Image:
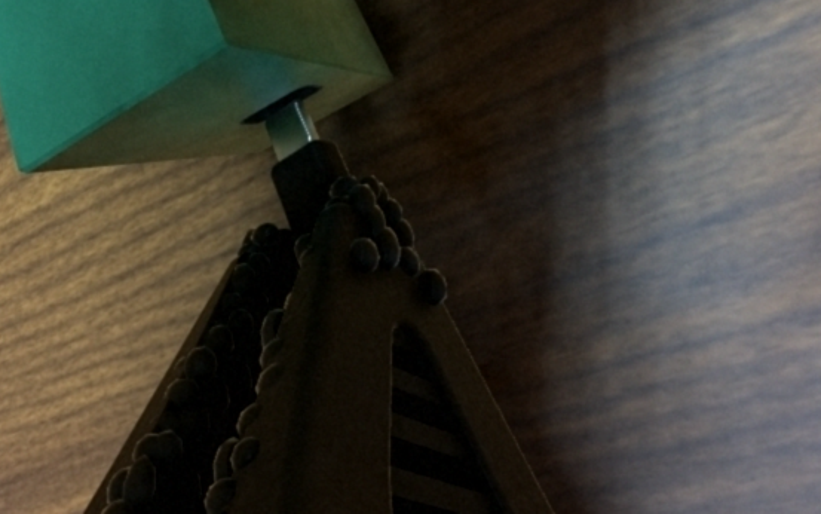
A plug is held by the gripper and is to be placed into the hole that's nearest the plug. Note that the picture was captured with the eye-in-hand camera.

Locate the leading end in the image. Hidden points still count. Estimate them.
[282, 109]
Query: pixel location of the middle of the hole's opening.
[281, 105]
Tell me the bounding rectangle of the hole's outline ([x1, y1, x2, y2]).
[238, 85, 323, 122]
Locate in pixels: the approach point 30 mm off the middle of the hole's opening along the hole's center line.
[361, 292]
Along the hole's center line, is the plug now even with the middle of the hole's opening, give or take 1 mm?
yes
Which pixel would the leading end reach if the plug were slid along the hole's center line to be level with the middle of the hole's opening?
[280, 106]
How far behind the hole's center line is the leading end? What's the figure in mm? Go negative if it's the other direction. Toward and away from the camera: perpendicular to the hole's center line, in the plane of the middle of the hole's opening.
0.3
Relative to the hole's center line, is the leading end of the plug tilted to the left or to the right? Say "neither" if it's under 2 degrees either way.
neither
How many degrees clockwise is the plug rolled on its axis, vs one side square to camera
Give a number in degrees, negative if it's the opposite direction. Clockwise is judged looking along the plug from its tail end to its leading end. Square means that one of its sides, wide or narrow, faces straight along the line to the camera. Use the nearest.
-35.6
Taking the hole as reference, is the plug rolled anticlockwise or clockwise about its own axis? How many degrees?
anticlockwise, 10.5 degrees
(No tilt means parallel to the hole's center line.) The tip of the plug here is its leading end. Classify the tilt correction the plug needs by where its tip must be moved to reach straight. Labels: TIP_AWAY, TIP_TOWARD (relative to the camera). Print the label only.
TIP_TOWARD
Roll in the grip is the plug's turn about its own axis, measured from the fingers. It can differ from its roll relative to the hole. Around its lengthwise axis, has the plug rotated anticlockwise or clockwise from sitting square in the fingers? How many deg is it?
clockwise, 1.4 degrees
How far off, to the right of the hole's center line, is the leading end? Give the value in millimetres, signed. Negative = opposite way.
-0.2
